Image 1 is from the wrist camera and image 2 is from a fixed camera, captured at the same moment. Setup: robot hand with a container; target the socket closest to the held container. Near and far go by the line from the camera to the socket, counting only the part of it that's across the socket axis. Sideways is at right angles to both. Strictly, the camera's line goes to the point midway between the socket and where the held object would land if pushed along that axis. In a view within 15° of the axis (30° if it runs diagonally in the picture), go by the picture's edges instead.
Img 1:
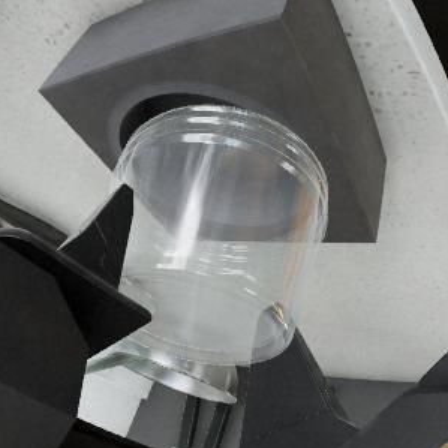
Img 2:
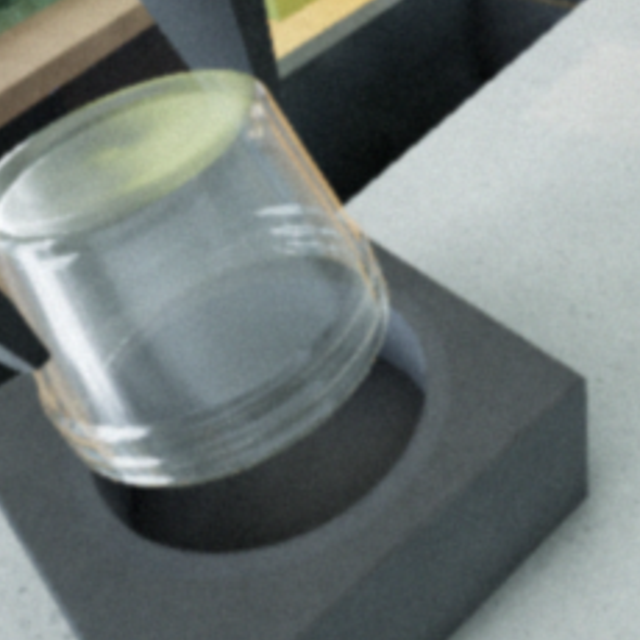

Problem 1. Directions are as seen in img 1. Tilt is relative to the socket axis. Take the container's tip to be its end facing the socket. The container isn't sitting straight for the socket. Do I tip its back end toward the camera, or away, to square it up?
Away
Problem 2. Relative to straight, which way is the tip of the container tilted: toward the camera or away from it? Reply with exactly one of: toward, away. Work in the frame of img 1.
away
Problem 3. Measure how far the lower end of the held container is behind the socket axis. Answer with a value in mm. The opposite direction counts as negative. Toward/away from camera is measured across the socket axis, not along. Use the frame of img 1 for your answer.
-5.2
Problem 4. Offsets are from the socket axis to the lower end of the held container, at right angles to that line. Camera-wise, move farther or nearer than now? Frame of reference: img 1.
Farther
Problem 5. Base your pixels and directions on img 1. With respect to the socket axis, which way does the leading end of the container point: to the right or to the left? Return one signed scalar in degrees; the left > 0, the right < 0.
+5
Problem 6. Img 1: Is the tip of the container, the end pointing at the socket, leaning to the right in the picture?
No
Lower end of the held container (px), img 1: [223, 184]
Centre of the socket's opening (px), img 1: [210, 169]
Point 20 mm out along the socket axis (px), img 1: [195, 207]
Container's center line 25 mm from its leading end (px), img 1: [211, 234]
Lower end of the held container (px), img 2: [234, 354]
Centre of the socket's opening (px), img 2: [259, 395]
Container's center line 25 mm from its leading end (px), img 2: [192, 279]
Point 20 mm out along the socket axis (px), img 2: [238, 341]
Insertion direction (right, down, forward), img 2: [0.13, 0.76, 0.63]
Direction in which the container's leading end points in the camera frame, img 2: [0.28, 0.79, 0.54]
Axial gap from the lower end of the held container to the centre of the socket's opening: 8.4 mm
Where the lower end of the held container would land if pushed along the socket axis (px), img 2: [243, 375]
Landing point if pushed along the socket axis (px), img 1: [229, 169]
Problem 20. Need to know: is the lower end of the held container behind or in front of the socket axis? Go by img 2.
Behind
